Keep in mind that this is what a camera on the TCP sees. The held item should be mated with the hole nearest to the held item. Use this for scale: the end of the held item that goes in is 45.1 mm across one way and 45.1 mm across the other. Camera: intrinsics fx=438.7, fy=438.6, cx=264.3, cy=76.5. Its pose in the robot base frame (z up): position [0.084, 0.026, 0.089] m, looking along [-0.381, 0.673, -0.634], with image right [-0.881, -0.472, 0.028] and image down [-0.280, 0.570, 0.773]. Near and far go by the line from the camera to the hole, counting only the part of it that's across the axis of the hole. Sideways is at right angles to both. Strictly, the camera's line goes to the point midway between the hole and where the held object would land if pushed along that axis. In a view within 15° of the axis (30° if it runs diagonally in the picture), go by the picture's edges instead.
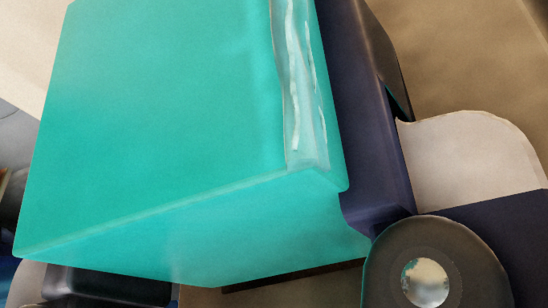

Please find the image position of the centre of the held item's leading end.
[295, 155]
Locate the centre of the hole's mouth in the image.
[306, 165]
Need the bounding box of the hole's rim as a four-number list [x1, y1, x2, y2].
[221, 49, 436, 295]
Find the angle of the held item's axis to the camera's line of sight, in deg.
33 degrees
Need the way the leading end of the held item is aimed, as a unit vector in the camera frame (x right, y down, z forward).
[0.51, 0.45, 0.74]
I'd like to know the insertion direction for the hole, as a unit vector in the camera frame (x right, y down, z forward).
[0.55, 0.52, 0.65]
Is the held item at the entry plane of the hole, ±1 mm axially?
No
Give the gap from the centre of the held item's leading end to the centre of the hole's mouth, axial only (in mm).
8.9 mm
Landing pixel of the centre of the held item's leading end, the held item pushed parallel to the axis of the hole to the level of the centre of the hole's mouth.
[315, 171]
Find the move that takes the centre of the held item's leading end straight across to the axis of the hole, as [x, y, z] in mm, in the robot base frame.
[1.0, 1.9, -2.0]
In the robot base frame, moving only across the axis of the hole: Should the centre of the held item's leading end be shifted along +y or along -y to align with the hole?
+y
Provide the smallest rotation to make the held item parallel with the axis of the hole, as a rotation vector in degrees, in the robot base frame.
[3, 5, 3]
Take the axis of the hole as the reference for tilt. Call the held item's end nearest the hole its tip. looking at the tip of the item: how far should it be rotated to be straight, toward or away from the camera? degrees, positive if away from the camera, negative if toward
-7°
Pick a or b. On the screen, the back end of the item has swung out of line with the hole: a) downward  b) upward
a
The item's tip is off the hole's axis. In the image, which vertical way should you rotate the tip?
Down
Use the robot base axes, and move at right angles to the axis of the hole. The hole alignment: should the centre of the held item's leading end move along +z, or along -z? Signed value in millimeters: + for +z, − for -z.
-2.0
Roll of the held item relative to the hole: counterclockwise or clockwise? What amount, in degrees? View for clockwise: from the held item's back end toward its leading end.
0 degrees
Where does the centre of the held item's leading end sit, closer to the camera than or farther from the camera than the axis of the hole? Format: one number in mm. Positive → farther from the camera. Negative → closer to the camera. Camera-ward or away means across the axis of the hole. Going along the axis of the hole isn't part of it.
-2.9
